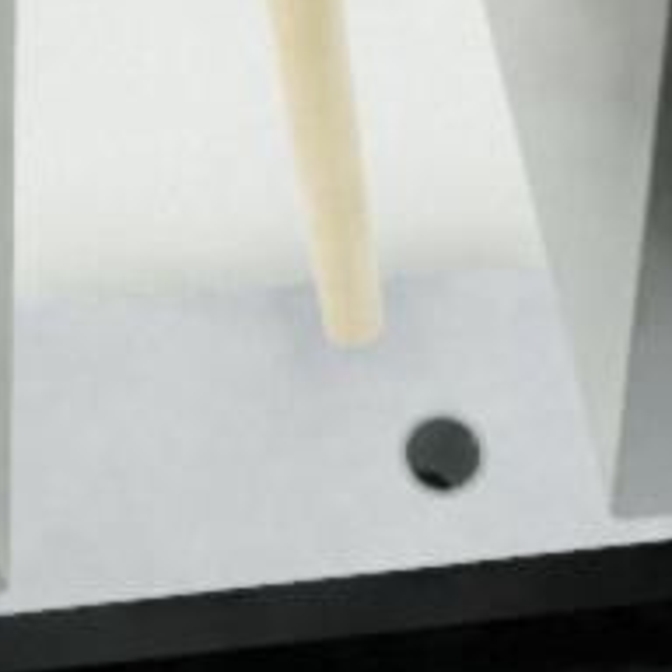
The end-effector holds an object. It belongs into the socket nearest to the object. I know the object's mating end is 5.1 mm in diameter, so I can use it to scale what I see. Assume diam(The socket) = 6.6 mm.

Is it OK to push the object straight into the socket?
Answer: Not yet. Tilt the object's rear end 8° to the right, pivoting on its lower end. Shift the object 11.0 mm to the right and 5.1 mm toward the viewer. Then slide it straight in.
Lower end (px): (353, 322)
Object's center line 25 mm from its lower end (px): (336, 211)
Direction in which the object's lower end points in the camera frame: [0.07, 0.38, 0.92]
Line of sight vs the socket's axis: 18°
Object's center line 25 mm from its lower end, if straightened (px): (383, 220)
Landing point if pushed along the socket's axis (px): (342, 360)
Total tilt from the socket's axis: 8°
